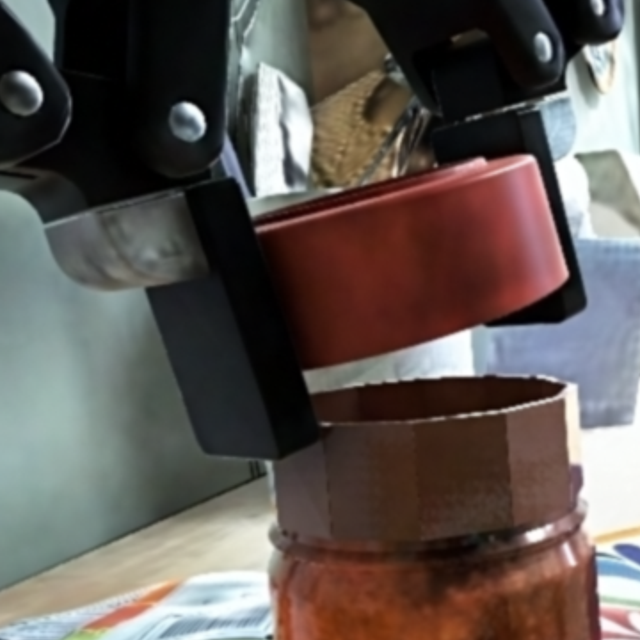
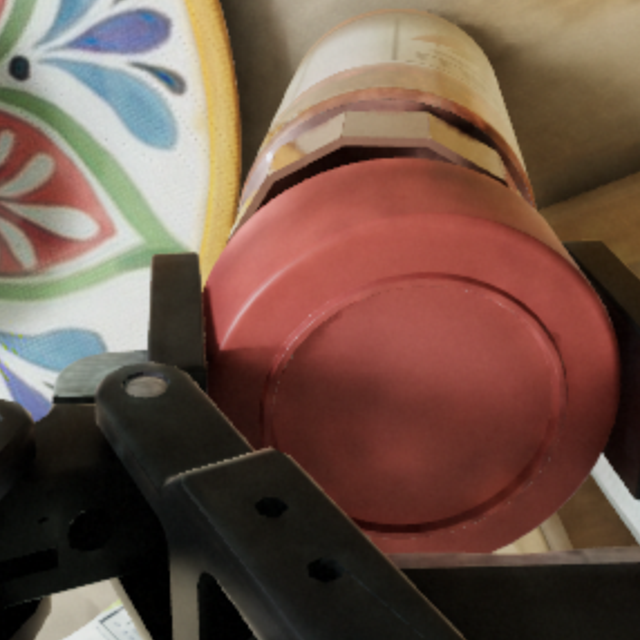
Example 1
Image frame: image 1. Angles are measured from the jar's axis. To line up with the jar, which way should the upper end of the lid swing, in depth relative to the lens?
Away from the lens
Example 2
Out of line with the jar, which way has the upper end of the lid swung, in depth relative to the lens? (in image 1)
Toward the lens
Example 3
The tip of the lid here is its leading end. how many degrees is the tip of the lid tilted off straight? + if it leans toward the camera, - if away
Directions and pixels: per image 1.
-6°
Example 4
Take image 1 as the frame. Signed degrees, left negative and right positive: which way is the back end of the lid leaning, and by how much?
-10°
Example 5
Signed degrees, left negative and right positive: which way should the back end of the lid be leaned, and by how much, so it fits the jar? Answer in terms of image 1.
+10°
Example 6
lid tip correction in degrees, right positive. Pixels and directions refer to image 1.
-10
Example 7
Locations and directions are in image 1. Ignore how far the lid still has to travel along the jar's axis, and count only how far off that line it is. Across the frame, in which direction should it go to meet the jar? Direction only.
right
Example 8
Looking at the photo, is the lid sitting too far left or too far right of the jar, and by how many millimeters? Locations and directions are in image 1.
Too far left, 2.8 mm
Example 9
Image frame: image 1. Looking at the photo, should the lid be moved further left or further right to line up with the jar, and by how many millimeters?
Further right, 2.8 mm
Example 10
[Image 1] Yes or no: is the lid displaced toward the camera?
No
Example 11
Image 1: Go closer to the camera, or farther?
Closer.
